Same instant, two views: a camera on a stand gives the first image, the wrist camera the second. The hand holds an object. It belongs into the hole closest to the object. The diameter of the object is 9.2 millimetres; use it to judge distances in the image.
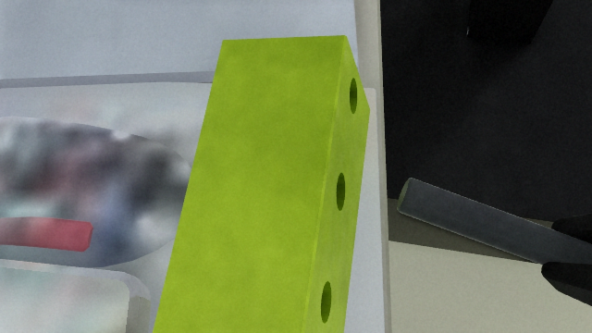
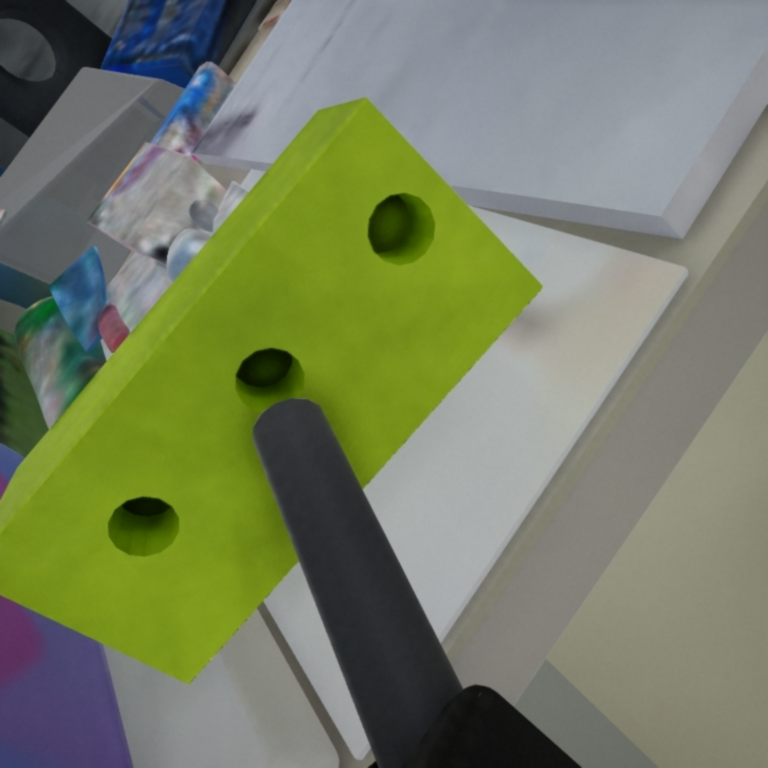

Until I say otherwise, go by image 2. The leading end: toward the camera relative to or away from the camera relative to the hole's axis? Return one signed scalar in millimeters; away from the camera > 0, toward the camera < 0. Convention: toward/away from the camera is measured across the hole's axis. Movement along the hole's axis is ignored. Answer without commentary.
0.1
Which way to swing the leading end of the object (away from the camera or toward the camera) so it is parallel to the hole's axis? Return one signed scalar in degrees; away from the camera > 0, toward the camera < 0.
25
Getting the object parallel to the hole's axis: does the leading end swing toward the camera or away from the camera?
Away
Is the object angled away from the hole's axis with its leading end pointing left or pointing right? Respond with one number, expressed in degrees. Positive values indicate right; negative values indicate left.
-3
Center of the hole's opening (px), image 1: [340, 191]
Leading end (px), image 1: [402, 194]
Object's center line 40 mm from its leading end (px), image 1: [555, 250]
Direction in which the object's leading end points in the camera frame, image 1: [-0.94, -0.34, 0.01]
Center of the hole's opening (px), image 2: [270, 381]
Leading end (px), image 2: [287, 422]
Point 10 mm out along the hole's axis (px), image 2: [279, 406]
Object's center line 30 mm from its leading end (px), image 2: [386, 646]
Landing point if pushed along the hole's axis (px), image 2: [271, 381]
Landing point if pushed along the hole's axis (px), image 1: [341, 191]
